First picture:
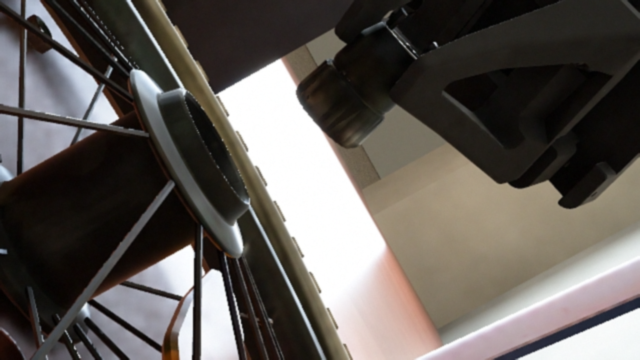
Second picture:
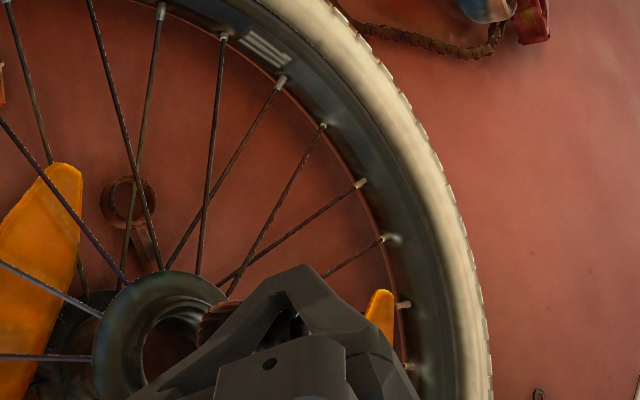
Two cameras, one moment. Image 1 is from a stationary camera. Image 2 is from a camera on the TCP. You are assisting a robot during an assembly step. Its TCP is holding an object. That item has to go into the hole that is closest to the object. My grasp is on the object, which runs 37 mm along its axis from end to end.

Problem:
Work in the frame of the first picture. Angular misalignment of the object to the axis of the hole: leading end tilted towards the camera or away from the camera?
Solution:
away
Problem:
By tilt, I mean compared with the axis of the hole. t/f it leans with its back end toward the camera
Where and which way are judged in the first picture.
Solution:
true
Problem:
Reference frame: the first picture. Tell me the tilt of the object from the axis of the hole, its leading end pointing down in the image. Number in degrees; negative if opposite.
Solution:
13.7
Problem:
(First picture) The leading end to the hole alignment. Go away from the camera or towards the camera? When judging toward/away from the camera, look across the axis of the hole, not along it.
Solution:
towards
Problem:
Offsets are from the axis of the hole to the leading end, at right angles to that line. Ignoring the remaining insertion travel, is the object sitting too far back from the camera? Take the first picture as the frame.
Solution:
Yes.
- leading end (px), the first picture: (322, 121)
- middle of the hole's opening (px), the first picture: (216, 147)
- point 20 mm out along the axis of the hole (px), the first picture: (279, 112)
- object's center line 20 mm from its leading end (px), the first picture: (375, 71)
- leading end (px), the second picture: (219, 343)
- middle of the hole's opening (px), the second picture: (190, 356)
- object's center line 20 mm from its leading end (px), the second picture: (273, 337)
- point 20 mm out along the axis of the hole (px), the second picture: (224, 352)
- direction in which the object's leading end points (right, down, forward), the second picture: [-0.83, 0.19, 0.52]
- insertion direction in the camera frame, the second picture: [-0.65, 0.21, 0.73]
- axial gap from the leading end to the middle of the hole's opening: 29 mm
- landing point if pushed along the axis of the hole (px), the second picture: (169, 349)
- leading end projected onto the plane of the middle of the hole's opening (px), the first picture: (231, 171)
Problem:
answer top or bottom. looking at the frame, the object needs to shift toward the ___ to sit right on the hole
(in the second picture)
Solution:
bottom
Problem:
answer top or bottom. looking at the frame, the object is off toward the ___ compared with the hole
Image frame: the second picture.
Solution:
top
